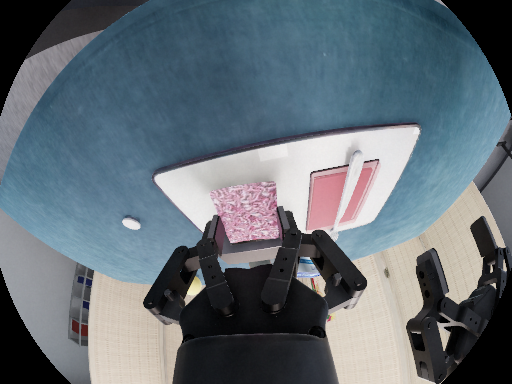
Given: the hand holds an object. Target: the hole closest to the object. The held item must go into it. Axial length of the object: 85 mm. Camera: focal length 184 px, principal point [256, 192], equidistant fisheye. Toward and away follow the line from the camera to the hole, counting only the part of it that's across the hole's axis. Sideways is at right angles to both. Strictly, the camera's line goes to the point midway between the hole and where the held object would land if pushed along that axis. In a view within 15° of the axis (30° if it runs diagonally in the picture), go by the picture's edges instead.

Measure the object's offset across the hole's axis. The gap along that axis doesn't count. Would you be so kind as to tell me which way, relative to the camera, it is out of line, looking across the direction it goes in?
Toward the camera
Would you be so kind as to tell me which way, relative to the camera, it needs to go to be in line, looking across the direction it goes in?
Away from the camera
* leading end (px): [254, 240]
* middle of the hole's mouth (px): [254, 239]
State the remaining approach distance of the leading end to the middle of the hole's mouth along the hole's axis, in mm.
Can't tell exactly from this far: about 0 to 23 mm. A closer look would help.
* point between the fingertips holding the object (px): [249, 220]
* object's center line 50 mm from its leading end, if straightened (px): [243, 220]
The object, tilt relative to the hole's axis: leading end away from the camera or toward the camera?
toward
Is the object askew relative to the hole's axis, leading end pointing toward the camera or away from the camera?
toward
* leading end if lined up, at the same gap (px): [252, 236]
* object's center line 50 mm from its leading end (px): [248, 213]
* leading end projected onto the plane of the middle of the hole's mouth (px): [256, 243]
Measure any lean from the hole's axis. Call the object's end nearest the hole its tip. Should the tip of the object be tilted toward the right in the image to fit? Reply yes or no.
yes
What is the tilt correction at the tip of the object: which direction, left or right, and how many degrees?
Right, 7.9°
